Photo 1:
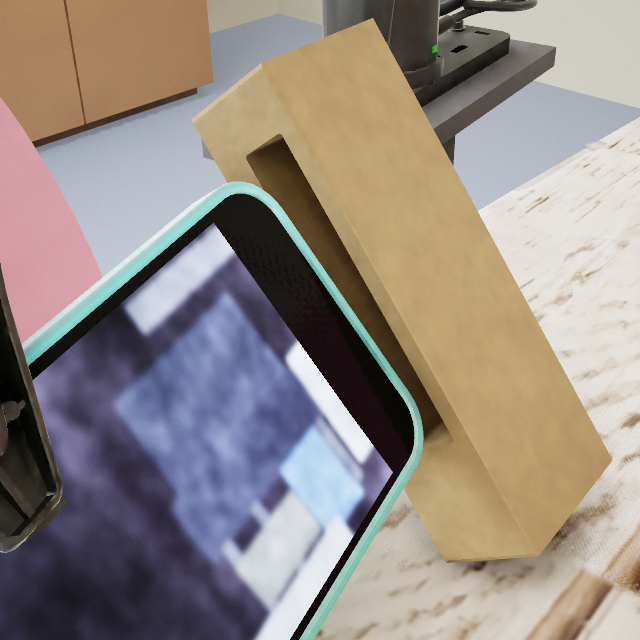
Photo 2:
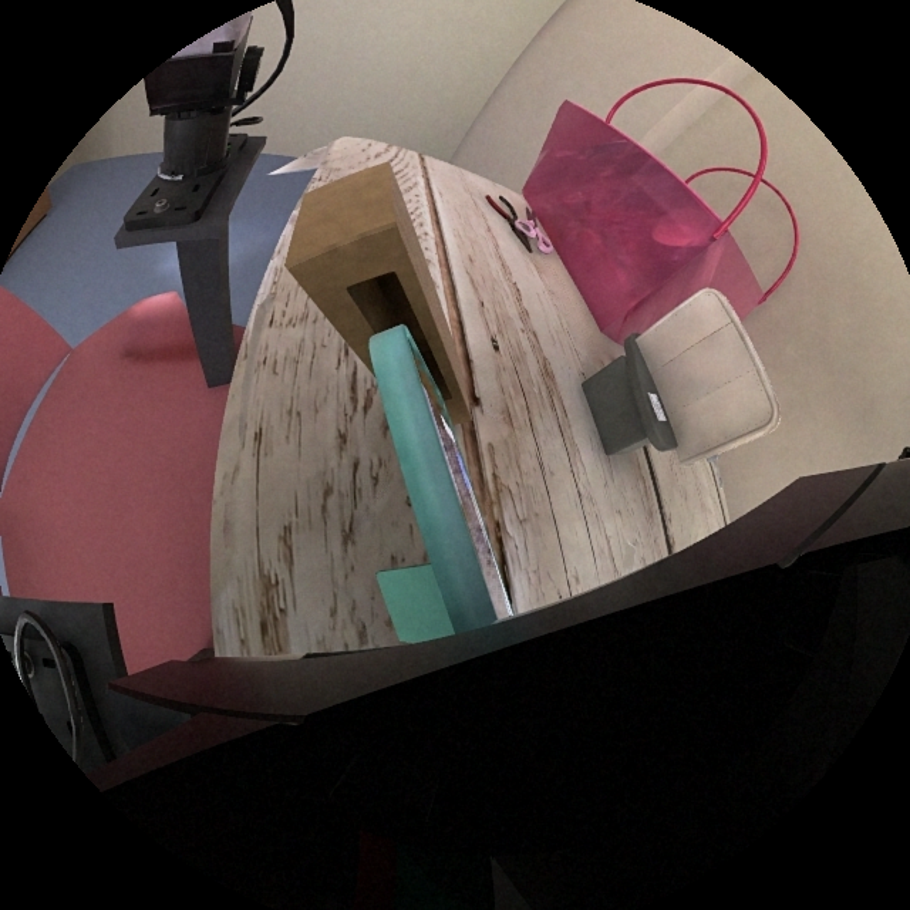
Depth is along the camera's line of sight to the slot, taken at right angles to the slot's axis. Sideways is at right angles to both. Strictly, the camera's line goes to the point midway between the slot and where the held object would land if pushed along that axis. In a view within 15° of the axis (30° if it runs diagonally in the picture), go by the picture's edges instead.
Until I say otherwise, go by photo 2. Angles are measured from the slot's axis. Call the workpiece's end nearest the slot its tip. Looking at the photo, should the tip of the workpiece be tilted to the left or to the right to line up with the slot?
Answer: To the right.
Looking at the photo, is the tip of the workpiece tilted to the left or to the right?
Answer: To the left.
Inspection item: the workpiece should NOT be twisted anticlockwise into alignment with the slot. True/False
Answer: False
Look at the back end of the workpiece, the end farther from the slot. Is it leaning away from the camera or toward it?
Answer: Away
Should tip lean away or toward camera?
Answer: away
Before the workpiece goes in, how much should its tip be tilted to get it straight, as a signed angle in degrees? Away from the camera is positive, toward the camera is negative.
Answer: +7°
